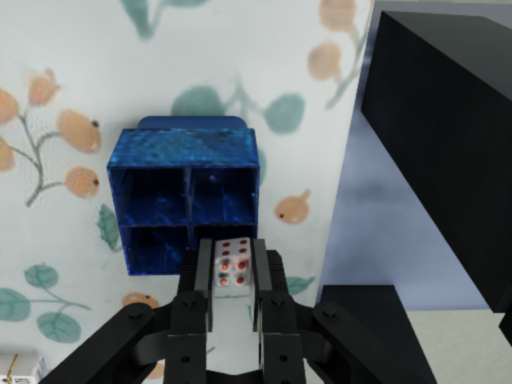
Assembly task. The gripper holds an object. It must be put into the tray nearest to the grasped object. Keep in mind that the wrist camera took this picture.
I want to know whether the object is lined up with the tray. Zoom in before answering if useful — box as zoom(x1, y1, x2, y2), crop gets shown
zoom(130, 180, 280, 330)
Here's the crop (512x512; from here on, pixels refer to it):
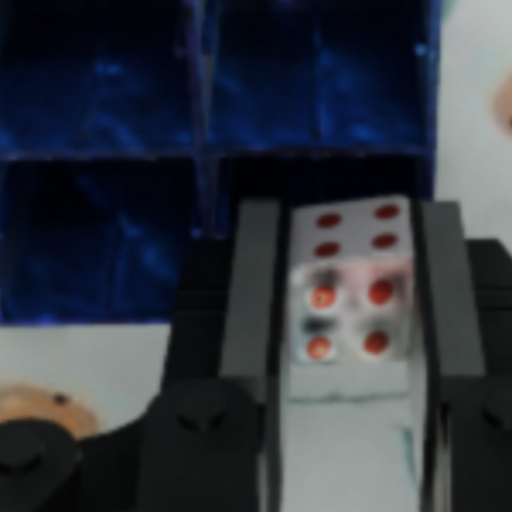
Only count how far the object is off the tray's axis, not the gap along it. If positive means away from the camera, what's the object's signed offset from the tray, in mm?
-1.0 mm
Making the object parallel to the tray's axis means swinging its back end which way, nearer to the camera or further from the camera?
further
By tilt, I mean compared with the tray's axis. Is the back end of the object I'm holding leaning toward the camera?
Yes.
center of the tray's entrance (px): x=318, y=239
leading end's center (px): x=350, y=245
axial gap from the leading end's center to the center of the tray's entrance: 0.26 cm
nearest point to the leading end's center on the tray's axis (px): x=318, y=251
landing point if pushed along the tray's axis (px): x=349, y=232
